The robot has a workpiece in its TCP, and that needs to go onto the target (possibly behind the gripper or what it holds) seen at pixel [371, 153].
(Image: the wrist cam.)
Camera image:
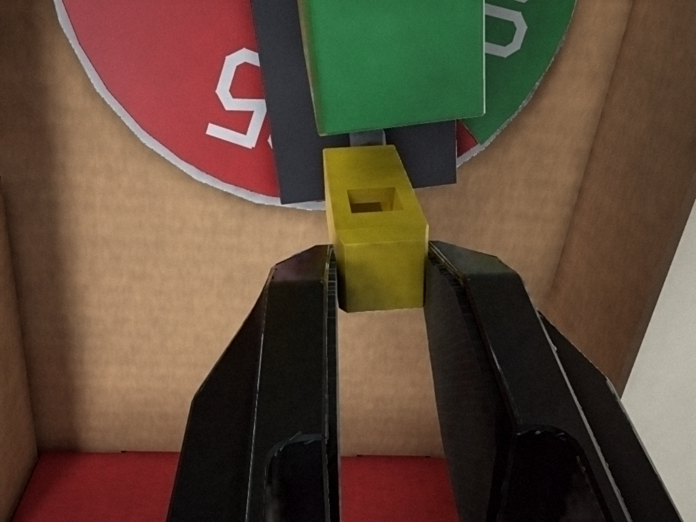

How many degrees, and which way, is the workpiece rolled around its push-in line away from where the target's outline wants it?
3° clockwise.

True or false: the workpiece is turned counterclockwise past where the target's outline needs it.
False

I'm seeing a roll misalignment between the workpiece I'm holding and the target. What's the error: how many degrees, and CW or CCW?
3° CW

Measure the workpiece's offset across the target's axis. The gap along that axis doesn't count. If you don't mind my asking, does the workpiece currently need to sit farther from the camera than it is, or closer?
closer

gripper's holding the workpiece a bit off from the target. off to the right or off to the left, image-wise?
to the left

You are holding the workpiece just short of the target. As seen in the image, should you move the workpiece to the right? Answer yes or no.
Yes
